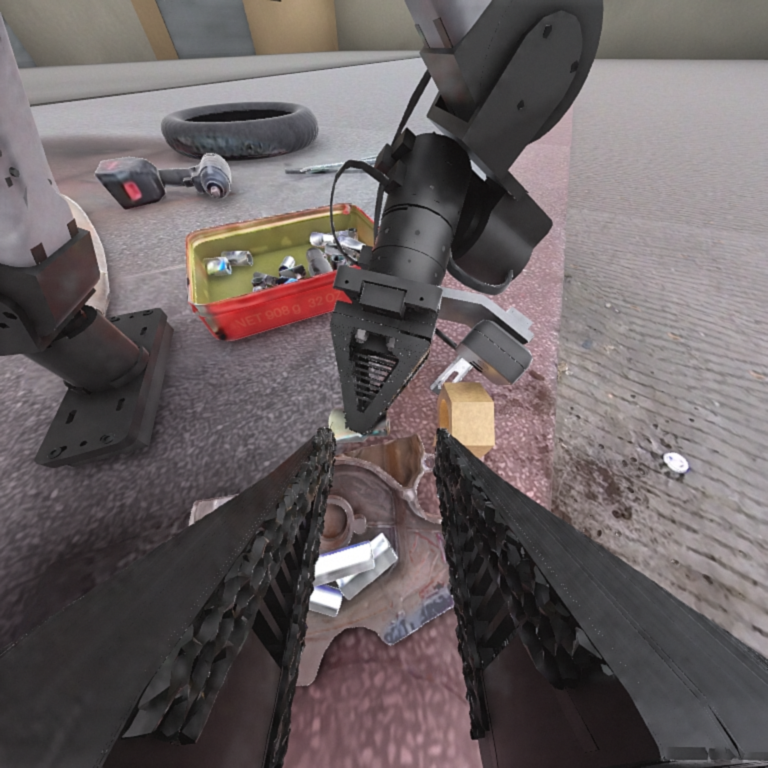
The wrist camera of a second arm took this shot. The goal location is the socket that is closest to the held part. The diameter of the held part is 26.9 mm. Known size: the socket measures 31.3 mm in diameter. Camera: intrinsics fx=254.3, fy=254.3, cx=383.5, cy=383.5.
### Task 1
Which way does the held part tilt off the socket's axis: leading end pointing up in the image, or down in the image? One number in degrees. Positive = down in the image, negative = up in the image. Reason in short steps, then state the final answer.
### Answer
Leading end at [388, 423]
30 mm back along its center line: [350, 424]
If it were straight, that would be at [348, 423]
The difference has a component of 1.3 px down in the image
At about 1.31 px/mm, that's 1.3 / 1.31 = 1.0 mm
Its rear end leans asin(1.0 / 30) = 2° that way, so its leading end points up in the image
Answer: -2
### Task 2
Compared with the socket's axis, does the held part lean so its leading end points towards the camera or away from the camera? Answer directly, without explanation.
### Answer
towards
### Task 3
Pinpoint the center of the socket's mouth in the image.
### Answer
[443, 420]
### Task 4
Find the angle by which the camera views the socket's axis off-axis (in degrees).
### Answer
77 degrees
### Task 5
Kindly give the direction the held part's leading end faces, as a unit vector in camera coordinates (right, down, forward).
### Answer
[0.99, -0.06, -0.16]
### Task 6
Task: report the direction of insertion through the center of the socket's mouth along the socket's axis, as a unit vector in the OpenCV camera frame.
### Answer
[1.00, 0.00, -0.01]
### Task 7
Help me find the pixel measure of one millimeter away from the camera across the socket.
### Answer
0.3
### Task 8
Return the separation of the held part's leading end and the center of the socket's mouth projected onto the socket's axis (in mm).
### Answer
42.5 mm
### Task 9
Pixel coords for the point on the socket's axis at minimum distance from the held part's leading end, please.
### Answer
[388, 420]
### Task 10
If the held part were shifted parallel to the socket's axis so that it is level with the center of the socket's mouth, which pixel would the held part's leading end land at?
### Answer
[443, 423]
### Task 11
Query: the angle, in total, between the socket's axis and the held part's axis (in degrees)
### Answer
9 degrees
